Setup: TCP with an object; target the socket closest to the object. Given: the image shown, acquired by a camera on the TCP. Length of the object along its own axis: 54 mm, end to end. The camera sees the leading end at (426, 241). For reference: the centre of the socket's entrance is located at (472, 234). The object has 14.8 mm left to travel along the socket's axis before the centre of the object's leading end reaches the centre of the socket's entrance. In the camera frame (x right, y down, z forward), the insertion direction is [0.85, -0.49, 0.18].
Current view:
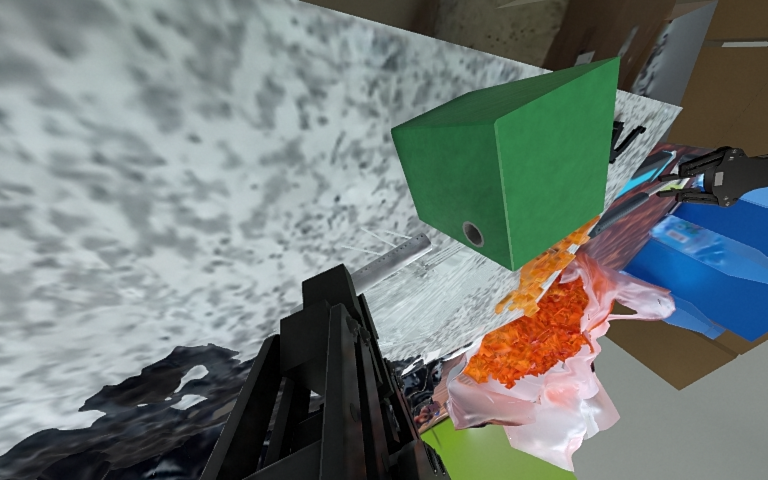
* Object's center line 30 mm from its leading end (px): (358, 282)
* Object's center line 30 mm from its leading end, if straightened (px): (358, 281)
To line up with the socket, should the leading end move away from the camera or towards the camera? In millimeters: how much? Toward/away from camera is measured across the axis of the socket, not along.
Towards, 6 mm
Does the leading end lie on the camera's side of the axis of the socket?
No
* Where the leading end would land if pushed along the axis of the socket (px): (456, 222)
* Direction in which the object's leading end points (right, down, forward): [0.85, -0.49, 0.19]
